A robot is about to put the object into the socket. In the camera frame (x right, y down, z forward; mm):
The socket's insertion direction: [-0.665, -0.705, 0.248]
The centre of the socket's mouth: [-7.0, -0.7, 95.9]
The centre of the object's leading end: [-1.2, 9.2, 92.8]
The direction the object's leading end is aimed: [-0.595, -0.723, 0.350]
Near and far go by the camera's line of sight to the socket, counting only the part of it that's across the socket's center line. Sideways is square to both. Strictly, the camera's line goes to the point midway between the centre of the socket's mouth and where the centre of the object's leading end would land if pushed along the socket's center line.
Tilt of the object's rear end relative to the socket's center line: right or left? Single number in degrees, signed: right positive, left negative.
-4
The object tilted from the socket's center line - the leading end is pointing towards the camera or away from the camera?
Away
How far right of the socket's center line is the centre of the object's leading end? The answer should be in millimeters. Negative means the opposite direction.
-2.6
